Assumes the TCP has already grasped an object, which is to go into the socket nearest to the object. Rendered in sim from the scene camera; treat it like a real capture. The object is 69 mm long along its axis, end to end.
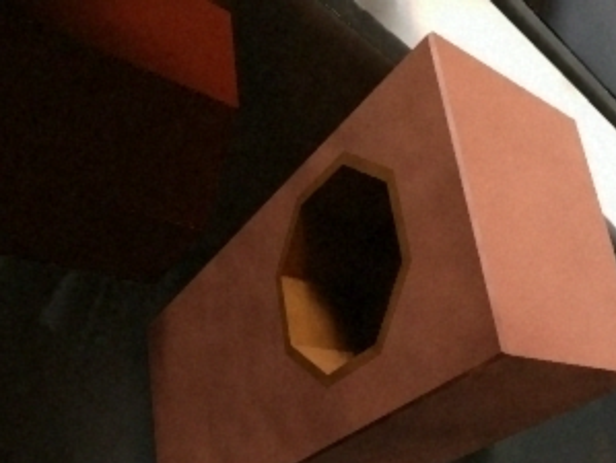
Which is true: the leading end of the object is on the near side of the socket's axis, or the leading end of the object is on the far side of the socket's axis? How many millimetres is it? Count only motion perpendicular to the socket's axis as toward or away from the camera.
12 mm to the near side
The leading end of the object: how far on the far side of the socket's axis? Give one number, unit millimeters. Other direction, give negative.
-12
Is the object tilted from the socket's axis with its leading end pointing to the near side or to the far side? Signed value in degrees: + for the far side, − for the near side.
0
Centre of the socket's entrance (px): (335, 269)
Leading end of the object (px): (176, 145)
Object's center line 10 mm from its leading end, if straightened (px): (71, 111)
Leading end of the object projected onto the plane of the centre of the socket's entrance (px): (394, 216)
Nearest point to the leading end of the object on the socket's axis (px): (125, 221)
